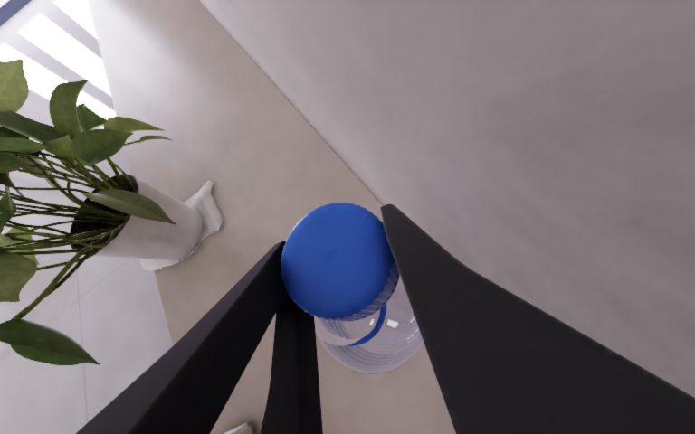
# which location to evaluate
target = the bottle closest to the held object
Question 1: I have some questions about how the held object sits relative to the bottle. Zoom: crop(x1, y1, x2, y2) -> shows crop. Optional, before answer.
crop(270, 190, 490, 410)
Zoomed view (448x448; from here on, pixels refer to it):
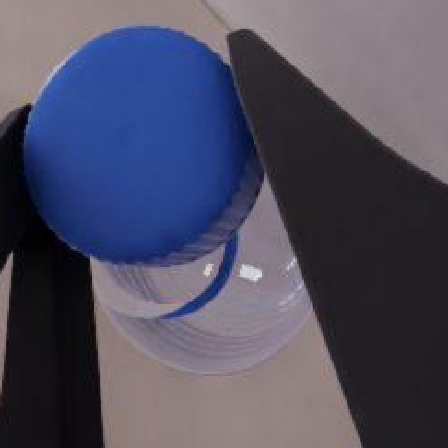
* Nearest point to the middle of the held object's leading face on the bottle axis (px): (99, 237)
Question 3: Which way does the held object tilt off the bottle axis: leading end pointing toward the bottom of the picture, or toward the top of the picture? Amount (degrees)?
Down, 2 degrees
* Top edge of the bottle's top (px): (155, 160)
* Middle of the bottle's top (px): (143, 235)
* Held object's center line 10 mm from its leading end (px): (134, 136)
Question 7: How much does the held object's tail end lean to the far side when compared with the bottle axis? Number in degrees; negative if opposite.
2
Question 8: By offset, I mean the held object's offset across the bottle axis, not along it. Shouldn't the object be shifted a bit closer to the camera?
No
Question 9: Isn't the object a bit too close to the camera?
Yes
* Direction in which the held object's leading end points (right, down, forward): [0.30, 0.37, 0.88]
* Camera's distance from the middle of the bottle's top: 8.8 cm
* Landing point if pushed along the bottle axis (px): (189, 167)
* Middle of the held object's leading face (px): (159, 152)
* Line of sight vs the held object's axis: 20 degrees
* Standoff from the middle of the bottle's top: 19.7 mm
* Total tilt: 3 degrees
